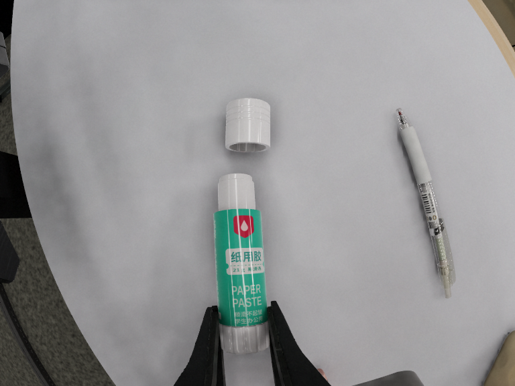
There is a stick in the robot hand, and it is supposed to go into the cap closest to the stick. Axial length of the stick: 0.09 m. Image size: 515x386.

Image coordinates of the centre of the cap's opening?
[247, 147]

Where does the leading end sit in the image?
[235, 178]

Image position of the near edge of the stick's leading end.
[235, 173]

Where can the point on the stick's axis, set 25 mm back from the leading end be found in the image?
[237, 224]

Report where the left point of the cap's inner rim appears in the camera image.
[229, 147]

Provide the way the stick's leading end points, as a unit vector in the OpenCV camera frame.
[-0.06, -0.96, 0.26]

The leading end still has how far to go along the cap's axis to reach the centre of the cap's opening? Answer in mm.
18 mm

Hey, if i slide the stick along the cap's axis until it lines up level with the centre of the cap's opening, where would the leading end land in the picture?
[236, 146]

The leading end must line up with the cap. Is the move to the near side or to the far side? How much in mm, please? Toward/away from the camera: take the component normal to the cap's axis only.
Hard to tell from this view: somewhere between 4 mm to the near side and 7 mm to the far side. A closer look or another angle would help.

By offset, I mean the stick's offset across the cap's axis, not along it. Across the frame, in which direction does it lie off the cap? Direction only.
left

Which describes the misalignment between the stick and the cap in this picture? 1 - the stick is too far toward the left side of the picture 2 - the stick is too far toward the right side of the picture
1

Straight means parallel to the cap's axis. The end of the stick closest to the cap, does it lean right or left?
It leans left.

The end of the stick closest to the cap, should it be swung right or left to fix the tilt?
It should be swung right.

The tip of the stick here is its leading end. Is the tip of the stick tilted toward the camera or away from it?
away

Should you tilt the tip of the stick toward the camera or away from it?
toward
